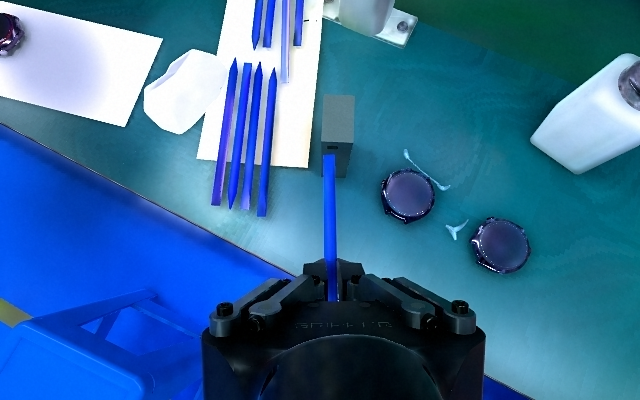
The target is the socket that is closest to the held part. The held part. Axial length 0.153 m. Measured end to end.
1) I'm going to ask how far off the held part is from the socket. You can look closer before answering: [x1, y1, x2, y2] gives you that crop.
[280, 120, 380, 220]
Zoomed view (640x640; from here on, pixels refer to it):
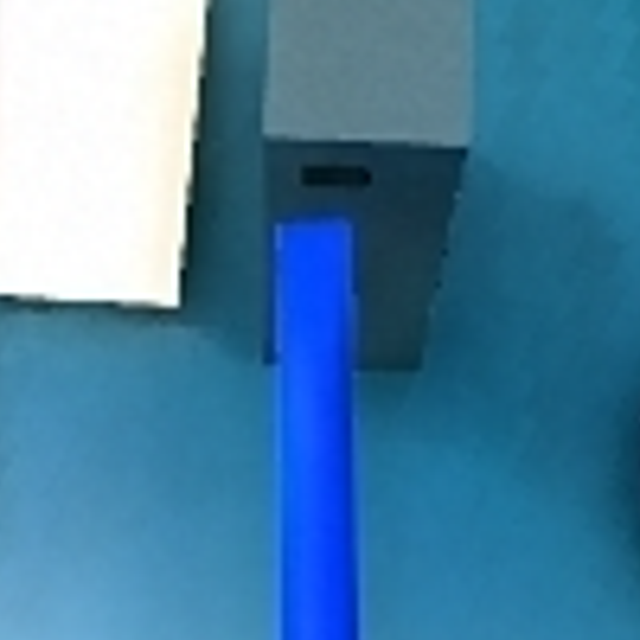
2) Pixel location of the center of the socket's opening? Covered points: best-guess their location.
(332, 176)
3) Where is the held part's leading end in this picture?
(314, 223)
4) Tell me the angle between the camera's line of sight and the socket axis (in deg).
67°
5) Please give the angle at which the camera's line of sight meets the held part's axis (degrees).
63°
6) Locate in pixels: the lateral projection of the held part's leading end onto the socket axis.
(329, 244)
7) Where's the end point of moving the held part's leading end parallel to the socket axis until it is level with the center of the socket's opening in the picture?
(317, 153)
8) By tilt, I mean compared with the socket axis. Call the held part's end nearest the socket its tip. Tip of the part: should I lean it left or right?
Right.
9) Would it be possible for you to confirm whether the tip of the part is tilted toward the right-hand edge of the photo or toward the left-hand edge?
It is tilted toward the left-hand edge.
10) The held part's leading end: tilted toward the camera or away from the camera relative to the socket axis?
Away
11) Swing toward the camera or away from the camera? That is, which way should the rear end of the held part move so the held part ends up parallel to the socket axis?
Away
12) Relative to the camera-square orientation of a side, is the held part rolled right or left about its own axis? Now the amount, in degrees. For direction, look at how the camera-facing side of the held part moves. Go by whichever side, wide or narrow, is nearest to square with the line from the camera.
Can't tell exactly from this view: probably between 18° left and 23° right. I'd look again from closer, or from another side.
